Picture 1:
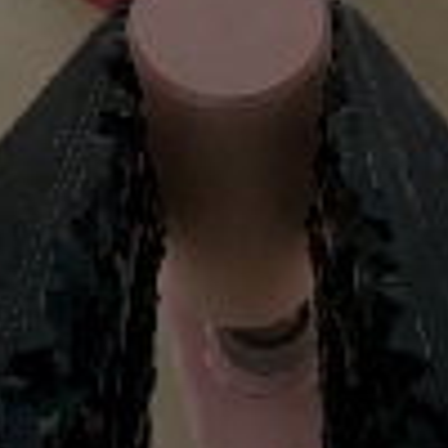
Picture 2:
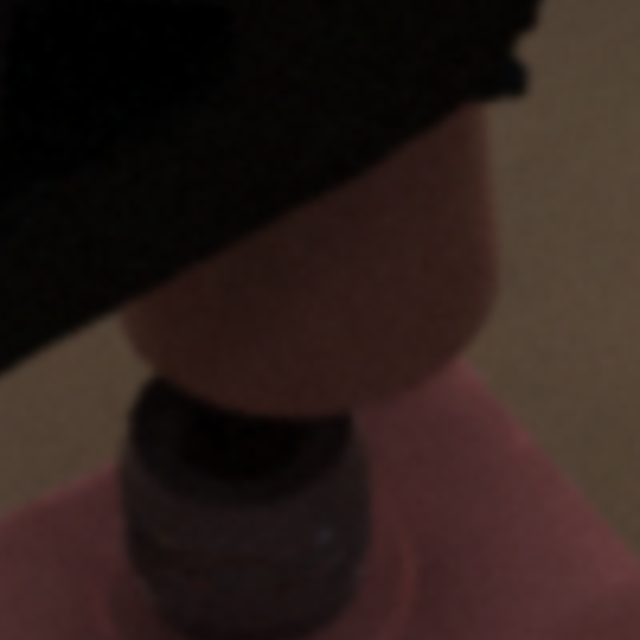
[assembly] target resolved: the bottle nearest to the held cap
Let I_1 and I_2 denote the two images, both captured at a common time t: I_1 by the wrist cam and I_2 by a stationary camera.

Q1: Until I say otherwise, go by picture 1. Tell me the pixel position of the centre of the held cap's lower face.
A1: [241, 255]
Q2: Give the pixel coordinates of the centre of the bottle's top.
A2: [265, 309]
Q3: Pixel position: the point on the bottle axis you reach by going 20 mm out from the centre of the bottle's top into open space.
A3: [264, 232]
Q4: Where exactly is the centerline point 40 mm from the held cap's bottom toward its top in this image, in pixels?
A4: [229, 48]
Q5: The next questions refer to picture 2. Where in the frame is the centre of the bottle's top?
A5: [240, 423]
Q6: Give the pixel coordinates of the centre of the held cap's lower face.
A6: [305, 270]
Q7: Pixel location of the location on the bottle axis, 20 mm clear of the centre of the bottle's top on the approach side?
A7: [215, 109]
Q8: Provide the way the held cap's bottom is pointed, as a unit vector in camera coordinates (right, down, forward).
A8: [0.05, 0.68, 0.73]
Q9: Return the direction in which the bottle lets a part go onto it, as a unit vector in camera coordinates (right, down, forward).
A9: [0.03, 0.69, 0.72]
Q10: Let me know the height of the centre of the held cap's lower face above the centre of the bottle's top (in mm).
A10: 6.0 mm
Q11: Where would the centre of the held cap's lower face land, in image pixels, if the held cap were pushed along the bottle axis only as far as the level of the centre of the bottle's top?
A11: [311, 360]
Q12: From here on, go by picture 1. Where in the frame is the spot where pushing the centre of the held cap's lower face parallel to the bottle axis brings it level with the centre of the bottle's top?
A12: [242, 277]
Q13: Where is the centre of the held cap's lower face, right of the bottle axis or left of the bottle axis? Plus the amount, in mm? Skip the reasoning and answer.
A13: Left, 2.4 mm
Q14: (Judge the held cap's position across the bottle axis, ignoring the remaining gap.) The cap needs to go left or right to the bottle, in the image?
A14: Right
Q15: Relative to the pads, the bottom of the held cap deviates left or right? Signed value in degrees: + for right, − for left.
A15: 1
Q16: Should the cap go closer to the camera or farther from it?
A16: Closer
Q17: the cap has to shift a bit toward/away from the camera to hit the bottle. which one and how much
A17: toward, 4.2 mm
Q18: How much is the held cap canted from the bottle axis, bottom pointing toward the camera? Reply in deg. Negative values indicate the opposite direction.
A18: -1
